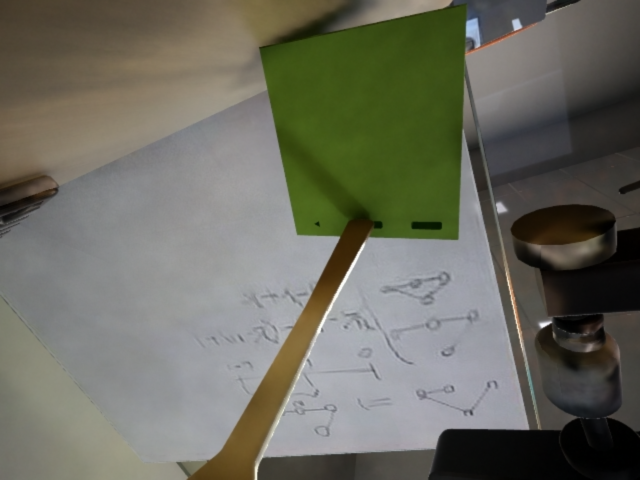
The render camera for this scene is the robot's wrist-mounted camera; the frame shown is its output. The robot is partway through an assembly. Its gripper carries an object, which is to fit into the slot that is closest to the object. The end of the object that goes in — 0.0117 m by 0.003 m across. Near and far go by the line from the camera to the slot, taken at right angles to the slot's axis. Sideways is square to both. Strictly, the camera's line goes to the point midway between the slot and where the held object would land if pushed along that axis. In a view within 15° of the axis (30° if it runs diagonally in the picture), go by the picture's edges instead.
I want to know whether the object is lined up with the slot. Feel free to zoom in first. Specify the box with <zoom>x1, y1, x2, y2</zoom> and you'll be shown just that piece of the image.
<zoom>330, 190, 430, 290</zoom>
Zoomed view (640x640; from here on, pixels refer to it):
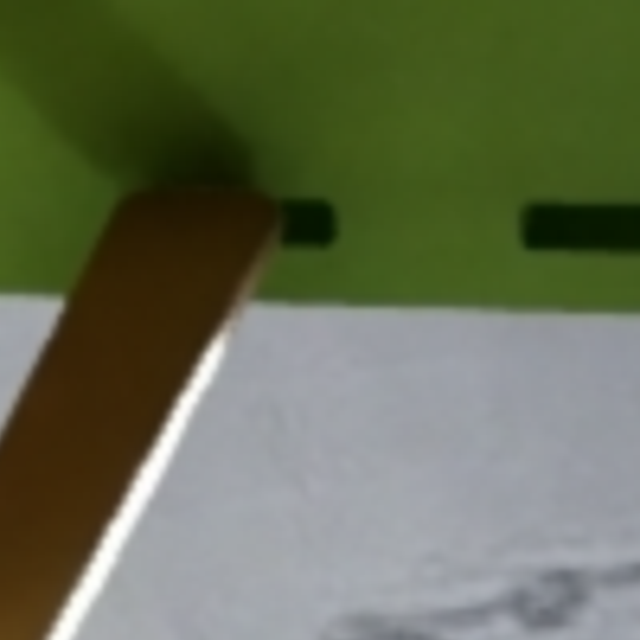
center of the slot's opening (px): [247, 222]
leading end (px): [207, 203]
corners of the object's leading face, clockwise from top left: [130, 181], [283, 186], [285, 226], [133, 219]
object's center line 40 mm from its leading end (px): [34, 535]
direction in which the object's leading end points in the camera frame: [0.33, -0.49, 0.80]
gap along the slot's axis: 1 mm
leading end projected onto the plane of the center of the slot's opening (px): [211, 195]
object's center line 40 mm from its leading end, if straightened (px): [26, 518]
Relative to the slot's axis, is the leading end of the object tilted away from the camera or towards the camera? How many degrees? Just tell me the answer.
towards, 1°
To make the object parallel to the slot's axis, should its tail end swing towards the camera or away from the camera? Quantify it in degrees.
towards, 1°
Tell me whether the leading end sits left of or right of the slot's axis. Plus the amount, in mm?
left, 3 mm
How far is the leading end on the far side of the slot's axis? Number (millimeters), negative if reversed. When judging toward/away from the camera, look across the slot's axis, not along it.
0
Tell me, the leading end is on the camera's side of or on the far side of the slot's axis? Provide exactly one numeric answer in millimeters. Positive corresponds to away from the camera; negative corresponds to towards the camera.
0
